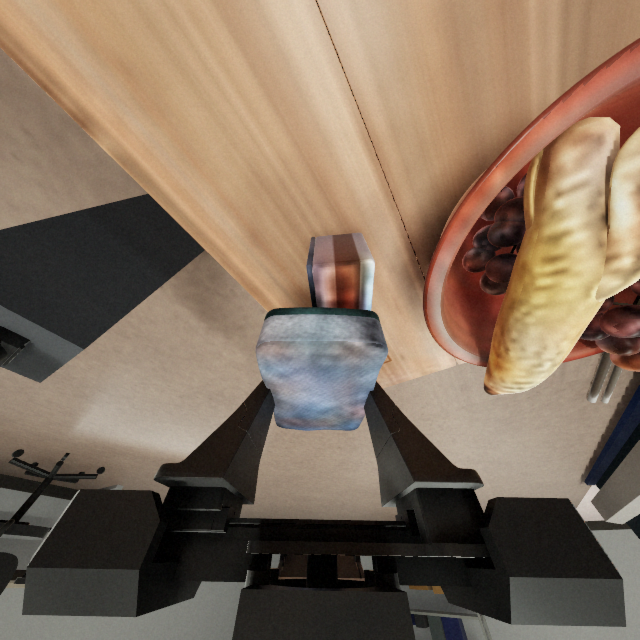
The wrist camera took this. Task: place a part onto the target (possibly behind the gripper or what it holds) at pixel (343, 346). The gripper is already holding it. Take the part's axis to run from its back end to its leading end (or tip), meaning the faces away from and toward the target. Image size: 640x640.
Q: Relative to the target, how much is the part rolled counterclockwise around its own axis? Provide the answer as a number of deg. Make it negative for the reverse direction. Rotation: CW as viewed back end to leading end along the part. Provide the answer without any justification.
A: -7

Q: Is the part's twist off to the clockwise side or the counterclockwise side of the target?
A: clockwise

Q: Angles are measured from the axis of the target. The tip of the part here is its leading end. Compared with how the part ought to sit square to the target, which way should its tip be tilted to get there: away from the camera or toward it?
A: Away from the camera

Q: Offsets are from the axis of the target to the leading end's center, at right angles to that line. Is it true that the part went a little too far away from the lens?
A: Yes

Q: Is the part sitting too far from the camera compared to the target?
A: Yes

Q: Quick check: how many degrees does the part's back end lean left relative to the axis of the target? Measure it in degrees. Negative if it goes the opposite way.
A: 0
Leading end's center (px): [320, 363]
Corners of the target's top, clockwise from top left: [305, 265], [376, 259], [366, 394], [325, 395]
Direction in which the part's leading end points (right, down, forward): [0.01, -0.67, 0.74]
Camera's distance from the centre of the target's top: 16.4 cm
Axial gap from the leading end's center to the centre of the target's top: 15 mm
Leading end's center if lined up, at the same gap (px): [344, 361]
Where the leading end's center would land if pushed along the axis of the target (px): [320, 349]
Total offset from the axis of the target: 18 mm
